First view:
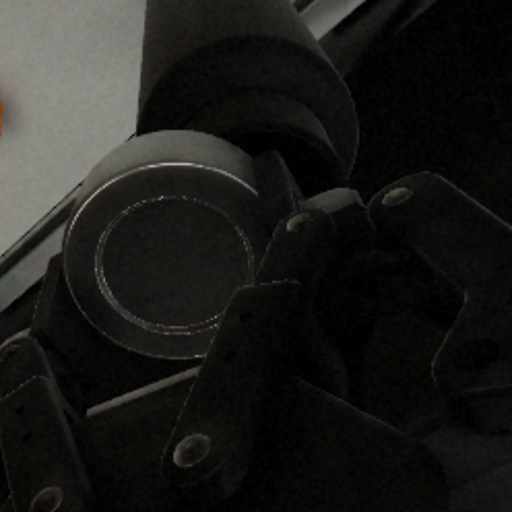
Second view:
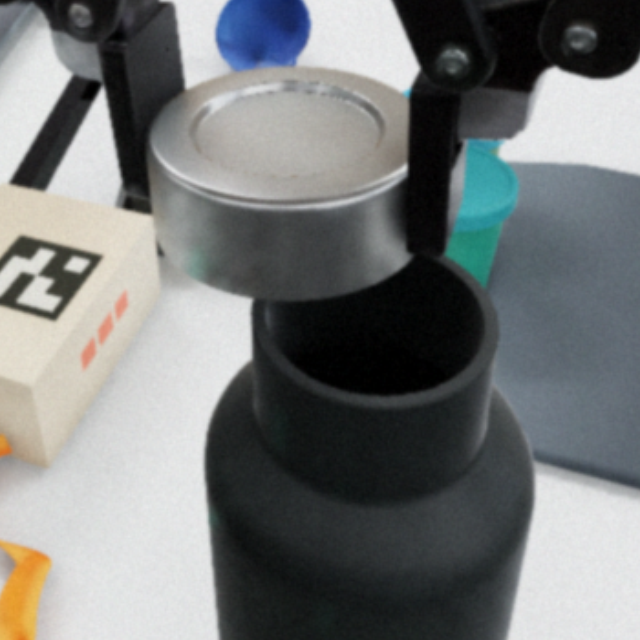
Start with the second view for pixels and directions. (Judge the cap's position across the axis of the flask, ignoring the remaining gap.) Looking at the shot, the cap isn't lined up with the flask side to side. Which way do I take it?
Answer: Right
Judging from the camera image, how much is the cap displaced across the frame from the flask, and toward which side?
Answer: 17.4 mm toward the left
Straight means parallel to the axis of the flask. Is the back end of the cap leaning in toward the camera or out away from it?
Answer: away
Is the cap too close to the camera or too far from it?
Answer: Too far
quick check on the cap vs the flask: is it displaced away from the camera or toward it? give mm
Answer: away from the camera, 15.7 mm
